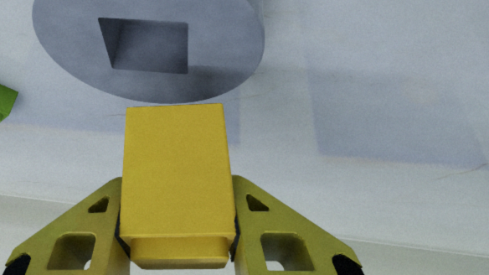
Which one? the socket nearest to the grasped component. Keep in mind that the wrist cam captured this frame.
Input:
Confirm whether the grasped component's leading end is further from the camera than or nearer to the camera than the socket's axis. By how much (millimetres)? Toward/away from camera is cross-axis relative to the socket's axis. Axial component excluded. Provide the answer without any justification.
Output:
4.4 mm further
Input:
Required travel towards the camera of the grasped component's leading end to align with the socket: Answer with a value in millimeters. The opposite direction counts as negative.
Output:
4.4
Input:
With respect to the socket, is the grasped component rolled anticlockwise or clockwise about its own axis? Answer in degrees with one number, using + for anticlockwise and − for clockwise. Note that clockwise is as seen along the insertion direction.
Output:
2
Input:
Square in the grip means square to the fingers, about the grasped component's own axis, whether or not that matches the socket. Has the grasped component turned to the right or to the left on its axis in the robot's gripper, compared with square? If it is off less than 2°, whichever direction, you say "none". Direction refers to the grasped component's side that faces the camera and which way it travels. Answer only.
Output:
none
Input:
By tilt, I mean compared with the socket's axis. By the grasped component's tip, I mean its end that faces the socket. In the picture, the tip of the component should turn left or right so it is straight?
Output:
right
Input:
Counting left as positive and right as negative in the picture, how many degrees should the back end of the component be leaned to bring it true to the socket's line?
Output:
8°
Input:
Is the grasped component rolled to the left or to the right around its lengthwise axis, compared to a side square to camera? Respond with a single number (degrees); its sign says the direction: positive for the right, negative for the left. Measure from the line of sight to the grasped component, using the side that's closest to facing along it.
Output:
-2
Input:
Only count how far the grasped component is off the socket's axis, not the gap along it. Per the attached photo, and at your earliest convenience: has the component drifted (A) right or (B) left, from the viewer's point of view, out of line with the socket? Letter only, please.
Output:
A
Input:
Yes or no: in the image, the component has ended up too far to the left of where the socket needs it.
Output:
No
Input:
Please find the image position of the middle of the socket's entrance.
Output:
(146, 48)
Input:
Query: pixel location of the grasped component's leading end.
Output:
(176, 125)
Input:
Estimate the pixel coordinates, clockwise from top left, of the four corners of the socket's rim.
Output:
(97, 17), (188, 22), (187, 74), (112, 68)
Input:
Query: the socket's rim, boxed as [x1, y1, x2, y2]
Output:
[97, 17, 188, 74]
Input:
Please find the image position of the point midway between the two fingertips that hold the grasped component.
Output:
(178, 169)
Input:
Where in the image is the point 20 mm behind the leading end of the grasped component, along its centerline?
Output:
(178, 182)
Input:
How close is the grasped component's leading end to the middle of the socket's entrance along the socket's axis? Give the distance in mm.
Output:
29.1 mm
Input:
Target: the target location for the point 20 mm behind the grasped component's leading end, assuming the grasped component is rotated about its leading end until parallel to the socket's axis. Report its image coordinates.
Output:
(170, 181)
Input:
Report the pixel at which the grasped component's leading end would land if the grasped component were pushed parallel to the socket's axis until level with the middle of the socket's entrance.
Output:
(183, 60)
